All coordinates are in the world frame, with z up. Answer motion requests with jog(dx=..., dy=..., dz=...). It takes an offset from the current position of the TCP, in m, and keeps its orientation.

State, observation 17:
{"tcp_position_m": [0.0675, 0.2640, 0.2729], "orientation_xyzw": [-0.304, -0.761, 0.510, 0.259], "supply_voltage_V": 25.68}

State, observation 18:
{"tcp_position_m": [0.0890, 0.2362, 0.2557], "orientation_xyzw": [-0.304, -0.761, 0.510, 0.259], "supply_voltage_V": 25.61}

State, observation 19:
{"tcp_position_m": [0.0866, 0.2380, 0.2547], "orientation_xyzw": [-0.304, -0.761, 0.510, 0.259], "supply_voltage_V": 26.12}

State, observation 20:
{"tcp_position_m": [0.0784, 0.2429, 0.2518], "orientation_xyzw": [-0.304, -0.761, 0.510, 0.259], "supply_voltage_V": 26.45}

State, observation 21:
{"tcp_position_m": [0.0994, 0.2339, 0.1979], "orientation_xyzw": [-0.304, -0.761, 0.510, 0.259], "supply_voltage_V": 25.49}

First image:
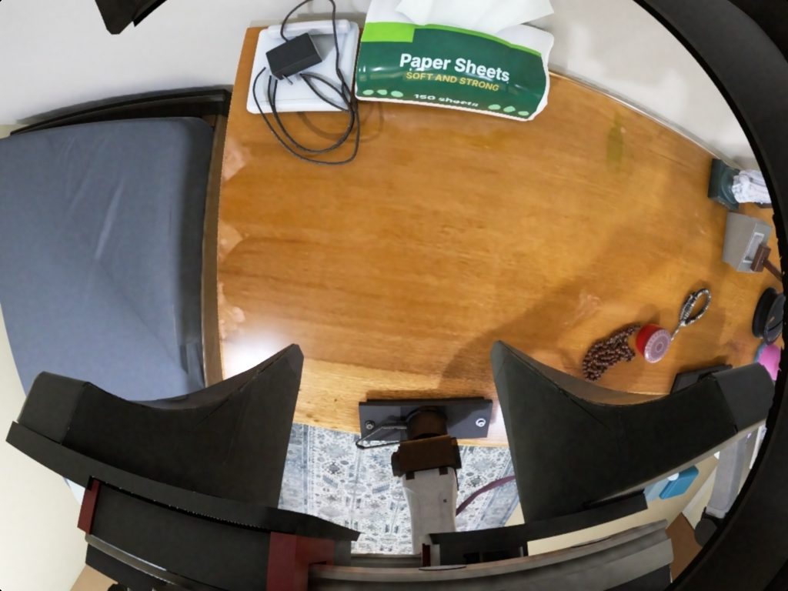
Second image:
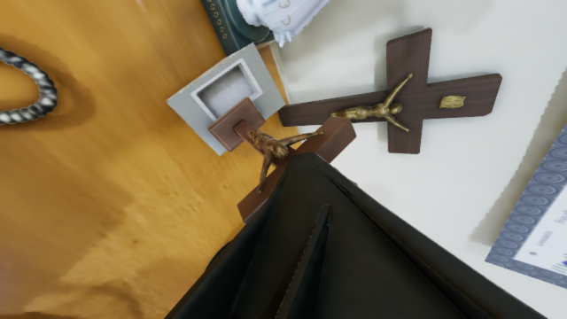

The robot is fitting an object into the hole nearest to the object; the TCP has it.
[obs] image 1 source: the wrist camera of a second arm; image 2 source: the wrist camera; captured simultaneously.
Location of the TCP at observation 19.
[0.0866, 0.2380, 0.2547]
